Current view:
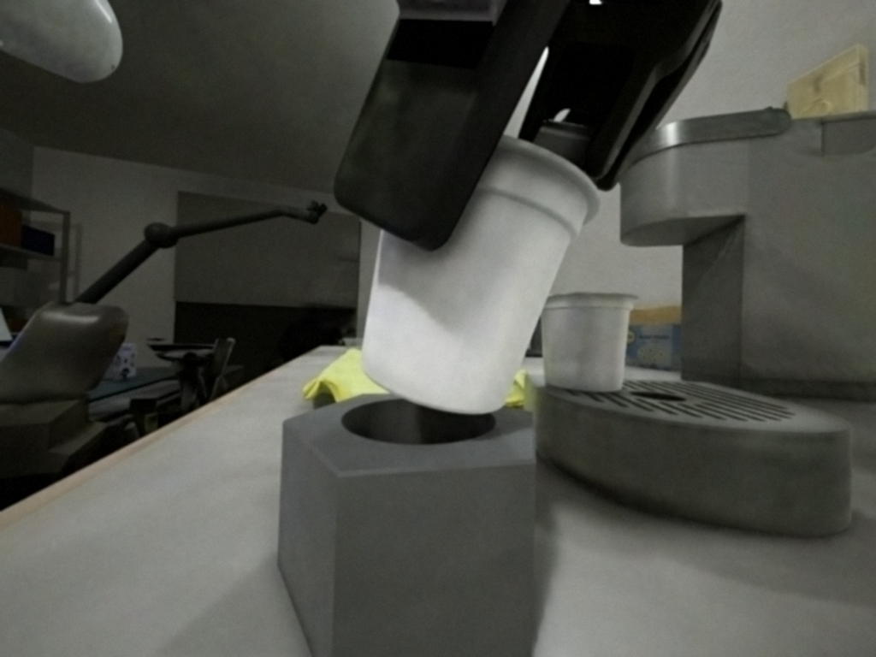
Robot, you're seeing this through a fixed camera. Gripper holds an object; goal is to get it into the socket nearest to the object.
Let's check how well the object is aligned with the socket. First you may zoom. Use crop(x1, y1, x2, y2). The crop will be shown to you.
crop(180, 40, 670, 530)
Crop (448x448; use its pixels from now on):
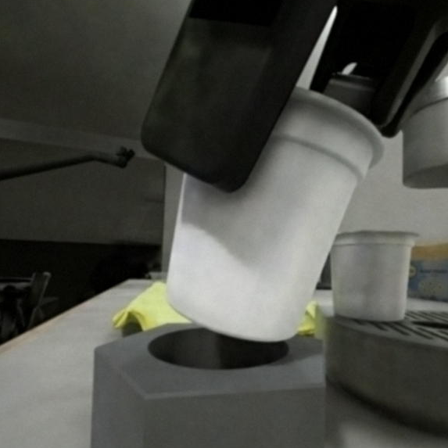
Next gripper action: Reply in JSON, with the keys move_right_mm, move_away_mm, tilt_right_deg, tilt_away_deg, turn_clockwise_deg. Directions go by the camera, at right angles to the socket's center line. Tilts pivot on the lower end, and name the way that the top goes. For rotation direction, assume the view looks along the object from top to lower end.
{"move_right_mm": -3.0, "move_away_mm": 5.0, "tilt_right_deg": -13, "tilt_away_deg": 9, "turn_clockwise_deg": 0}
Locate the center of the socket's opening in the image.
(219, 342)
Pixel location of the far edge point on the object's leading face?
(232, 293)
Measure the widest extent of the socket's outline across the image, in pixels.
142
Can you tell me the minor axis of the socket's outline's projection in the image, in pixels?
42
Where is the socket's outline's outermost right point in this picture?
(287, 344)
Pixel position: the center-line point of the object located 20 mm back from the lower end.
(251, 238)
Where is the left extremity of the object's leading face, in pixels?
(165, 294)
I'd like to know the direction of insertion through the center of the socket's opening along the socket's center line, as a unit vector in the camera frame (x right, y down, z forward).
[-0.03, 1.00, -0.02]
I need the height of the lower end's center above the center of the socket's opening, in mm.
10.3
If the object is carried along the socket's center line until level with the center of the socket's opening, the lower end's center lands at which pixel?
(230, 348)
